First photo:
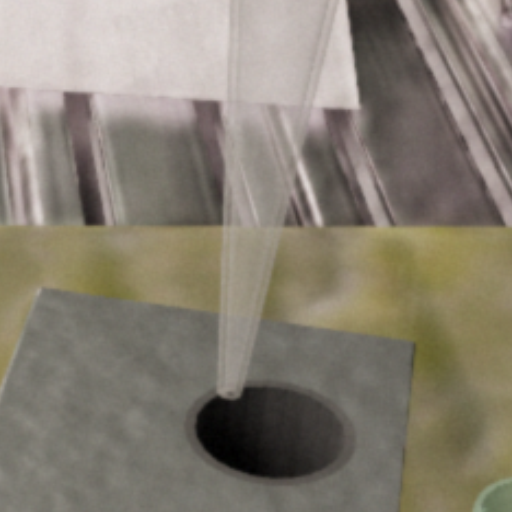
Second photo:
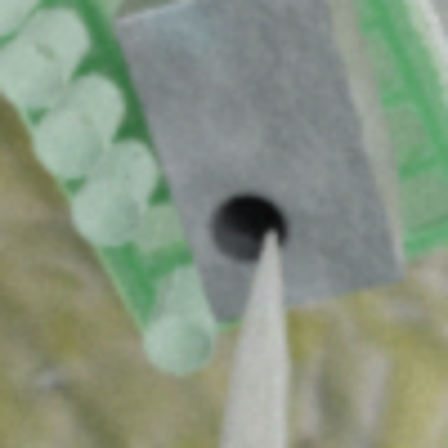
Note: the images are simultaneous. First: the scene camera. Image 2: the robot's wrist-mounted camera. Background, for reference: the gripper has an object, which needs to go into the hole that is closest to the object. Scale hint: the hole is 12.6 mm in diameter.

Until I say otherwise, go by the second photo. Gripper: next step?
Swing the object's rear end 6 degrees nearer to the camera, pivoting on its leading end. Move the object 4.0 mm to the left. Then slide it straight in.
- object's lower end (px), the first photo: (229, 393)
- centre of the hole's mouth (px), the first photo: (270, 431)
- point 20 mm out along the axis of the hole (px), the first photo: (296, 227)
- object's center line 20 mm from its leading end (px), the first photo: (259, 174)
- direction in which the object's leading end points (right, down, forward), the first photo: [-0.11, 0.85, 0.52]
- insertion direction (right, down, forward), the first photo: [-0.07, 0.78, 0.62]
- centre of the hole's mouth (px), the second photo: (249, 228)
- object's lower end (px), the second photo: (271, 235)
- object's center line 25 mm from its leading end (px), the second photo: (264, 319)
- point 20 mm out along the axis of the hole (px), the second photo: (239, 280)
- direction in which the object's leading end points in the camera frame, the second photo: [0.12, -0.50, 0.86]
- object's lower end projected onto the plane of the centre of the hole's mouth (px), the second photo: (272, 229)
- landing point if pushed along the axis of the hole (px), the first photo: (226, 415)
